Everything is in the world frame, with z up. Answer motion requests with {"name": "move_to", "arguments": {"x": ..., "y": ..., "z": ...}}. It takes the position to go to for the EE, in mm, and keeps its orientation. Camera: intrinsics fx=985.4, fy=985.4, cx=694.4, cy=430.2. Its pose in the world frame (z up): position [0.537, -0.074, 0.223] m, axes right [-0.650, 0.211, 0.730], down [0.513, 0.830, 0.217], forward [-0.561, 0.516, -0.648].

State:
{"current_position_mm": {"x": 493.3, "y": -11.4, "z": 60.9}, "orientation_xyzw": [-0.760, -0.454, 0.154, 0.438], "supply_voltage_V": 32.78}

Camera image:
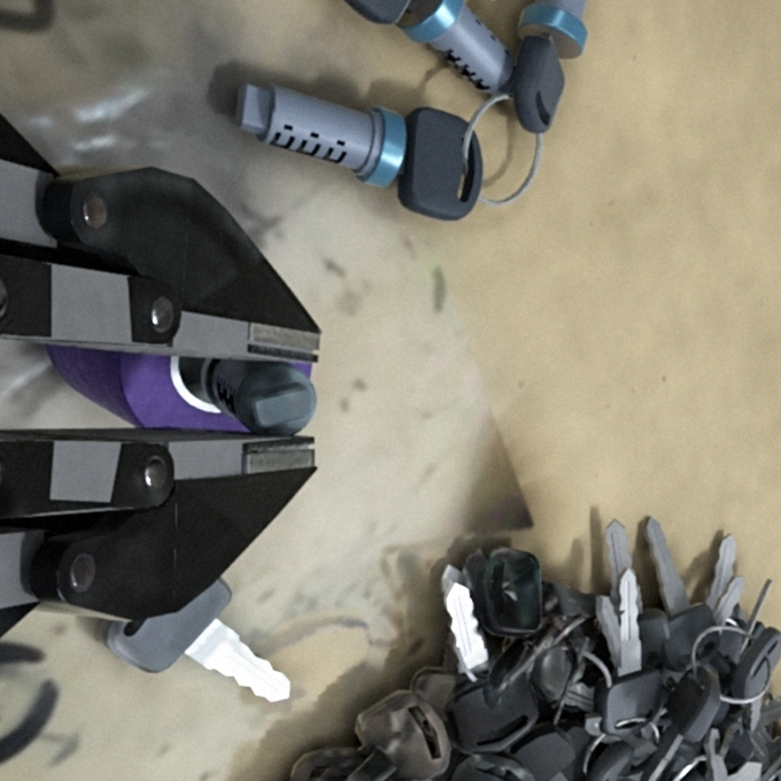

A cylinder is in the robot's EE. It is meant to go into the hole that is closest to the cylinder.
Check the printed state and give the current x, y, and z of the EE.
{"x": 493.3, "y": -11.4, "z": 60.9}
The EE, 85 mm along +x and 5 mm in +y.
{"name": "move_to", "arguments": {"x": 578.3, "y": -6.4, "z": 60.9}}
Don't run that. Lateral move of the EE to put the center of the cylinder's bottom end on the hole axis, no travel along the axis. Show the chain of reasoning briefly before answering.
Now at {"x": 493.3, "y": -11.4, "z": 60.9}
Move by {"x": 1.5, "y": -2.9, "z": 0.0}
x: 493.3 + 1.5 = 494.8
y: -11.4 - 2.9 = -14.3
z: 60.9 + 0.0 = 60.9
=> {"name": "move_to", "arguments": {"x": 494.8, "y": -14.3, "z": 60.9}}
